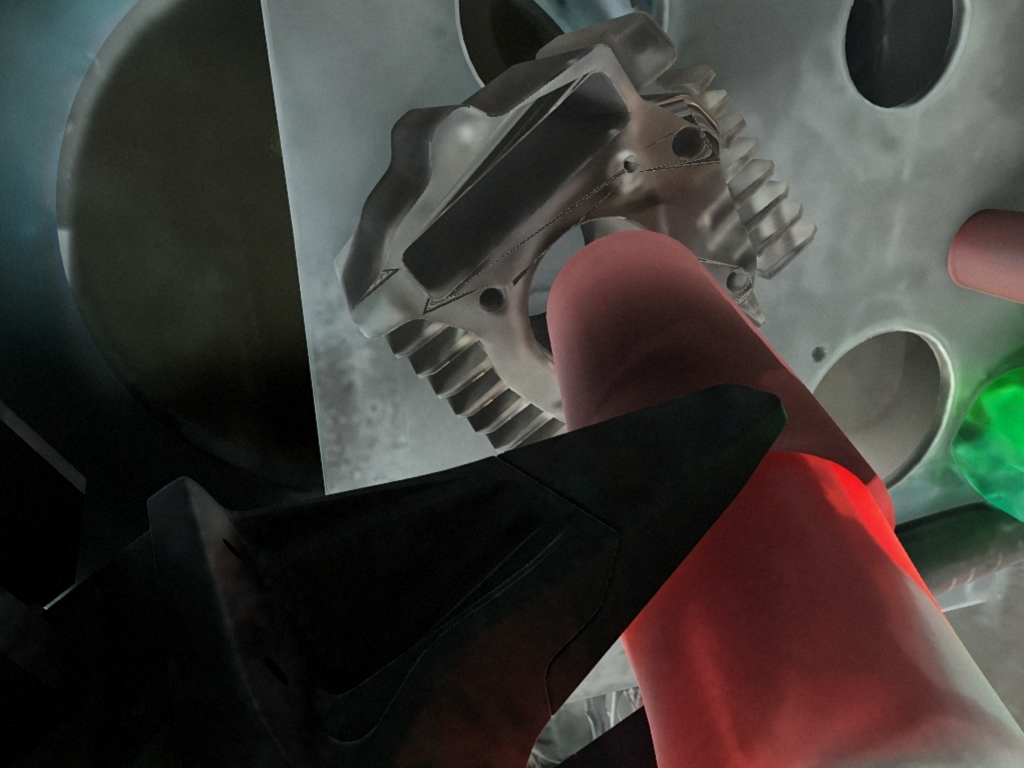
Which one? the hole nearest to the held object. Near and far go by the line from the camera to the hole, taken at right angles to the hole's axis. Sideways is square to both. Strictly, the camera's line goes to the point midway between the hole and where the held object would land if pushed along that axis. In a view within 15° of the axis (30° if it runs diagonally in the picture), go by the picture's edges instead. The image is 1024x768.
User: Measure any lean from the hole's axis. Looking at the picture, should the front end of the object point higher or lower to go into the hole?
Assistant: lower
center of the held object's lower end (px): (628,310)
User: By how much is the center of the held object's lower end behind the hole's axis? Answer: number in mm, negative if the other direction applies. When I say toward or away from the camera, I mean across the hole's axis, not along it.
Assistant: +1
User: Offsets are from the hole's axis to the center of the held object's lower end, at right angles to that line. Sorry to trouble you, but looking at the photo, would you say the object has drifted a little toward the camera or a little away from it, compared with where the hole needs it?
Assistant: away
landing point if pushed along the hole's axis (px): (609,300)
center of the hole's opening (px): (605,300)
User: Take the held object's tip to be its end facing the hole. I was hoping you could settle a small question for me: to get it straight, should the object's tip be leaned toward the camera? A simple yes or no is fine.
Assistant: Yes
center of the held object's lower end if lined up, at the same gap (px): (623,310)
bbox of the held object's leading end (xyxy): [546, 230, 710, 381]
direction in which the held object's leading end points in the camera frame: [-0.04, -0.50, 0.86]
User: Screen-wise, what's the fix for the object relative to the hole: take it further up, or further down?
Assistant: Take it further down on the screen.
